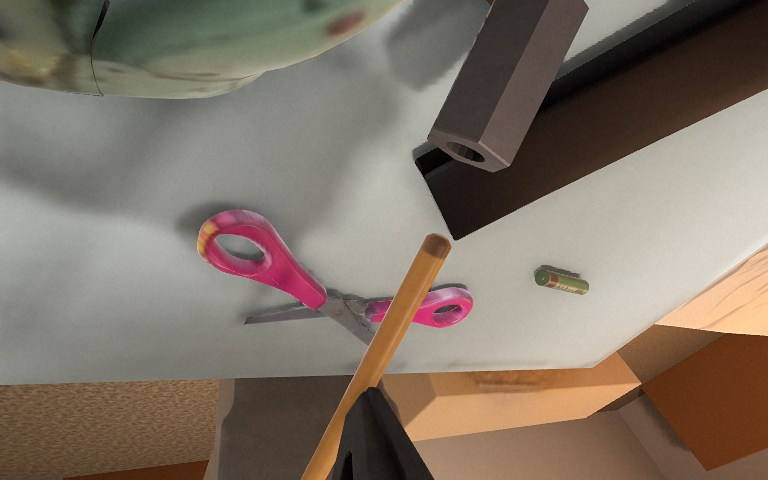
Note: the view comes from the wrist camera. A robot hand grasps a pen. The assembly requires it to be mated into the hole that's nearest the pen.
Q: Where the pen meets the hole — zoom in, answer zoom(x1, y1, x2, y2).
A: zoom(330, 140, 580, 390)
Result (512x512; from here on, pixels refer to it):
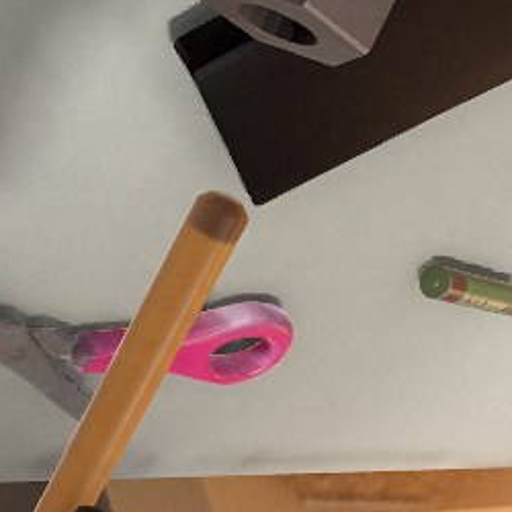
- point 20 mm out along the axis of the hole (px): (208, 163)

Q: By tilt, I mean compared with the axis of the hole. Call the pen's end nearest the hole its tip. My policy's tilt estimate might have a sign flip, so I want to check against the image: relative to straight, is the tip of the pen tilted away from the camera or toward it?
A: The tip is tilted toward the camera.

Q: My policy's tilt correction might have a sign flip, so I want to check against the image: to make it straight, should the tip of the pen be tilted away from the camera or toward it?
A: The tip should be tilted away from the camera.
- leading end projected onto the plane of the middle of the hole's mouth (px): (309, 35)
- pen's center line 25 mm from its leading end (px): (145, 353)

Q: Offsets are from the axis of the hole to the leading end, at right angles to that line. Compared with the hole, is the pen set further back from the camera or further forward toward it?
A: Further forward

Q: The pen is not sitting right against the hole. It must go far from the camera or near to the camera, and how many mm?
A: Far from the camera, by 2.0 mm.
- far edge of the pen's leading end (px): (230, 192)
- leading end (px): (227, 198)

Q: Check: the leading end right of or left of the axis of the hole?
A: right
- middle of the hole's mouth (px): (277, 25)
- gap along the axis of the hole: 23.0 mm

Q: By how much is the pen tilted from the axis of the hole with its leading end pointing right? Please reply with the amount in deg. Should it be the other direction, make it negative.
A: 1

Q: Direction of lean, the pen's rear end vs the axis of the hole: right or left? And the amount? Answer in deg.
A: 1° left
